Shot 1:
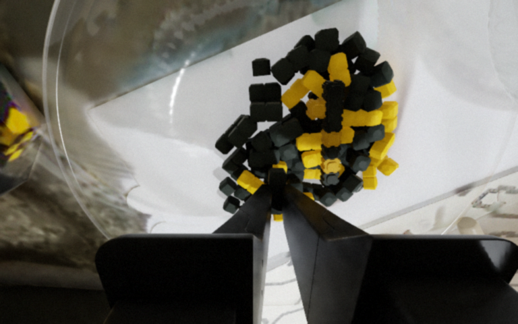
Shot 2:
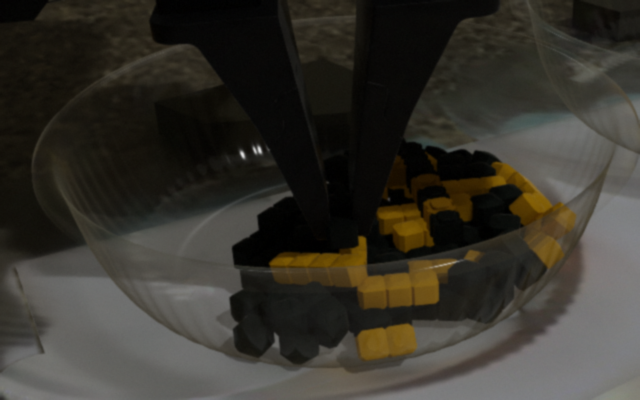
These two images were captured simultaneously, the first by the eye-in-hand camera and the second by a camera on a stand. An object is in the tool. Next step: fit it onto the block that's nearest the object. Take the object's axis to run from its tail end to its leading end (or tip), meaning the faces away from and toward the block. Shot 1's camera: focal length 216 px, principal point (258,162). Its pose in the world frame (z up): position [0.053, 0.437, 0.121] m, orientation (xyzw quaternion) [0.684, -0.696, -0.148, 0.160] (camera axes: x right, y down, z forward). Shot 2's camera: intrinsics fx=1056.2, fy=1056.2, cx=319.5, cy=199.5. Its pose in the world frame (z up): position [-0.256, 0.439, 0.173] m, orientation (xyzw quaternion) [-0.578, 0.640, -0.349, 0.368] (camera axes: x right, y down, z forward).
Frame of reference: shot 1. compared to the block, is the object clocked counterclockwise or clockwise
counterclockwise
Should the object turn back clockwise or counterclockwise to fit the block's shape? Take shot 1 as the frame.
clockwise
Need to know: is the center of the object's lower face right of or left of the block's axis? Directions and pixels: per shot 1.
Left
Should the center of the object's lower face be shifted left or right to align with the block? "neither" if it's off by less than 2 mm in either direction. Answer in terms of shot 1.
Right
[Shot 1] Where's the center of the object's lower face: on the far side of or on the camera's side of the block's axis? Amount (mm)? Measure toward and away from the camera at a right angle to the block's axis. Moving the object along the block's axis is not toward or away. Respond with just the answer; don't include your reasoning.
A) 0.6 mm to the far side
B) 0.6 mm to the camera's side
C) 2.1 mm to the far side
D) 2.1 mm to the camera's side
C
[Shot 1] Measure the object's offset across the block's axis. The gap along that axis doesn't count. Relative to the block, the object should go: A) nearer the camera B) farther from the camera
A
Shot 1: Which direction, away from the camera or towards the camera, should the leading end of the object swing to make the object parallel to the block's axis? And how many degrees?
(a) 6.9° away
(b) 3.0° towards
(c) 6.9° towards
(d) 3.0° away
c
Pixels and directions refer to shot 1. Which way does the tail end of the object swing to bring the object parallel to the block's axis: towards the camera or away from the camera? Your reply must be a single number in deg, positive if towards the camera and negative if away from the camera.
-6.9
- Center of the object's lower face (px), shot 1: (275,188)
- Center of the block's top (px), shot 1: (279,177)
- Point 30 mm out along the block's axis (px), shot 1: (286,212)
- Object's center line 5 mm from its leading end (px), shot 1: (276,192)
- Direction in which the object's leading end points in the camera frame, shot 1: [-0.01, -0.31, 0.95]
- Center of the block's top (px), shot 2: (352,246)
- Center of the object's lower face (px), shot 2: (342,231)
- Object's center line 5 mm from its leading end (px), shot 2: (341,214)
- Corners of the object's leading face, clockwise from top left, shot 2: (327,215), (357,213), (359,247), (326,250)
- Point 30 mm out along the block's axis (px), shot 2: (346,150)
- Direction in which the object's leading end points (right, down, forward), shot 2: [0.09, 0.92, 0.38]
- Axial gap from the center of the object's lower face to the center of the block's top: 7.0 mm
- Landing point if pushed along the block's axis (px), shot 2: (344,252)
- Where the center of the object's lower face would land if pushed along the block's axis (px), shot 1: (274,181)
